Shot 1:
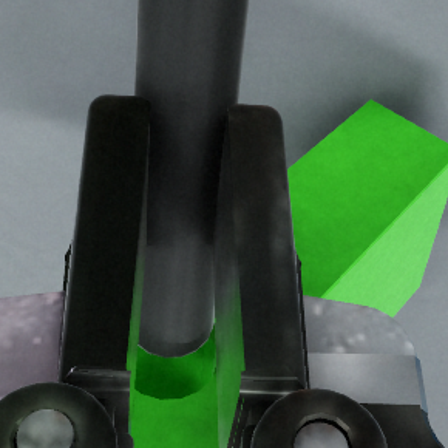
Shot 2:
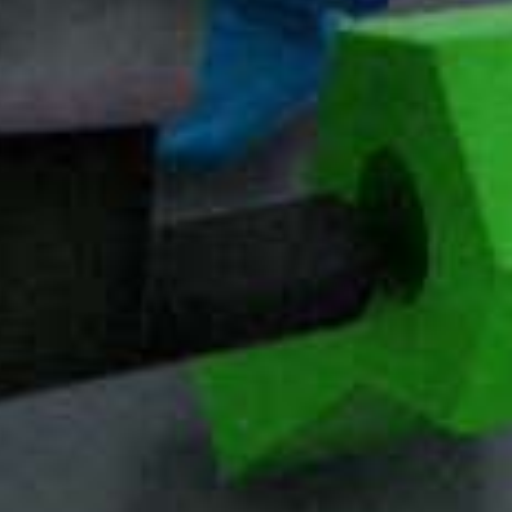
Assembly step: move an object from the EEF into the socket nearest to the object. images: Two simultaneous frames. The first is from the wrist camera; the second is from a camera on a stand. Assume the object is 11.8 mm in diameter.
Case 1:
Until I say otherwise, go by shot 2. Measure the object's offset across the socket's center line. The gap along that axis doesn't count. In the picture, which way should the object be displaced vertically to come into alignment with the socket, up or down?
Up
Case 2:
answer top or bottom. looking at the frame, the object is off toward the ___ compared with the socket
bottom
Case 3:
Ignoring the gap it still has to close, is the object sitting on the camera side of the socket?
No
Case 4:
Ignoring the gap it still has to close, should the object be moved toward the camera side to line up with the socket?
Yes
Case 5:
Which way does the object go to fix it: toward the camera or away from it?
Toward the camera, 1.4 mm.
